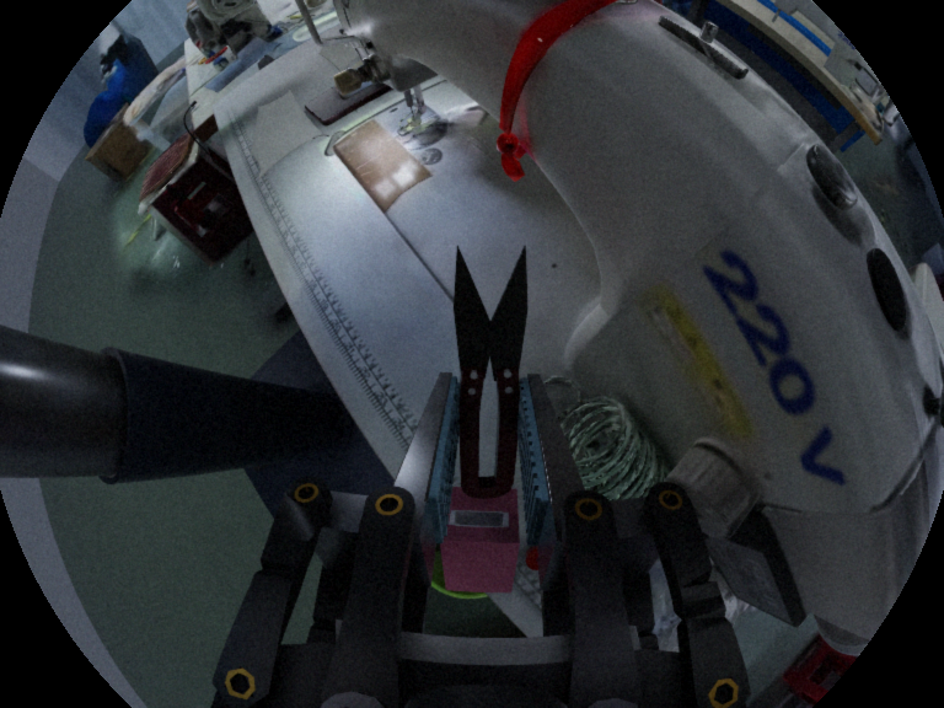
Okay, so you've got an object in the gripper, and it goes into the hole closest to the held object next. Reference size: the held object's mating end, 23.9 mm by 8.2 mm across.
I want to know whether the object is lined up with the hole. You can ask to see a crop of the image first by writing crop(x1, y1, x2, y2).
crop(320, 300, 600, 580)
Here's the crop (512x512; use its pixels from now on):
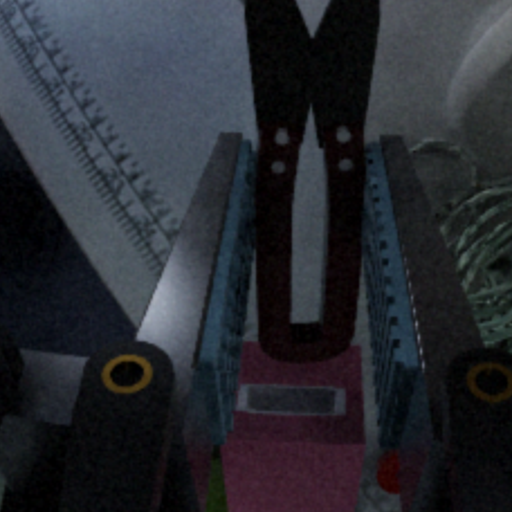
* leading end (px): [304, 352]
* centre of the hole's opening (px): [291, 399]
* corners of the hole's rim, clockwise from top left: [248, 385], [335, 389], [335, 413], [245, 409]
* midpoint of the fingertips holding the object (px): [310, 189]
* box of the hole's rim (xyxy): [245, 385, 335, 413]
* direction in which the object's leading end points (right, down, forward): [0.00, 0.91, 0.42]
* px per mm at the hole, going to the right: 3.6
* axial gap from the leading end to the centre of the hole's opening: 20 mm
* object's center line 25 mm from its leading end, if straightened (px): [306, 279]
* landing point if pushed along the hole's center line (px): [303, 400]
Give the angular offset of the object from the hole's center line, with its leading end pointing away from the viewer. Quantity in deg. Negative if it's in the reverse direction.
3
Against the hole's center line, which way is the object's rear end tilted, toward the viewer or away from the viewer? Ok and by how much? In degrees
3 degrees toward
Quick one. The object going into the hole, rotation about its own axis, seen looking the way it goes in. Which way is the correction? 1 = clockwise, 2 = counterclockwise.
1
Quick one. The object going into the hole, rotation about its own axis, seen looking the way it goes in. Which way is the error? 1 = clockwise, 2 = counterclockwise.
2
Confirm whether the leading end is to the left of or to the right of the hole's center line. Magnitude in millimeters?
3 mm right
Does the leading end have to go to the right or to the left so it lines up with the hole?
left
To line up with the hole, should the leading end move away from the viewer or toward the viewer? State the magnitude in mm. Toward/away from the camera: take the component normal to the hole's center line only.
0 mm
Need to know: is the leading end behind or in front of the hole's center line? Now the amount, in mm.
0 mm
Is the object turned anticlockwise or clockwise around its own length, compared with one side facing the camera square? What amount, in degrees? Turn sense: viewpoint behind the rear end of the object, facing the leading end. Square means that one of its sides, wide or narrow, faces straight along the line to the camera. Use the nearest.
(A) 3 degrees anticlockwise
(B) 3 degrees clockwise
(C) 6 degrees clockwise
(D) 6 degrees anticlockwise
D
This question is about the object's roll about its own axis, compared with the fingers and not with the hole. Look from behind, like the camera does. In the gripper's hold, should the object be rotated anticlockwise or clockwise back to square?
It should be rotated clockwise by 6 degrees.
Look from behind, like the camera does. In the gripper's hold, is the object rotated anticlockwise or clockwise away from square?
It's rotated anticlockwise by 6 degrees.
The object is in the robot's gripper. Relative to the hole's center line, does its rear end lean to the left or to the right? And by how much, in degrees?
0 degrees
